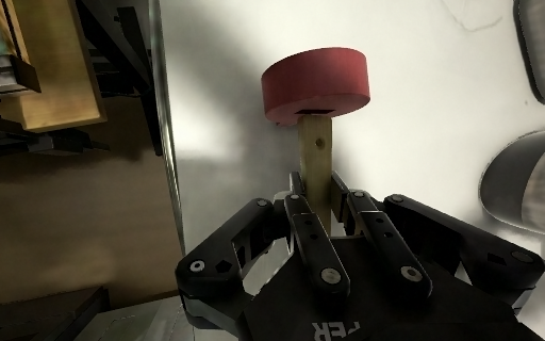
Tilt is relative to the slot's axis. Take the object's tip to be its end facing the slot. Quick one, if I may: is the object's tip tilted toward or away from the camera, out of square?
Away
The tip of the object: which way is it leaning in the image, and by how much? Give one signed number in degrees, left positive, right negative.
-3.4°
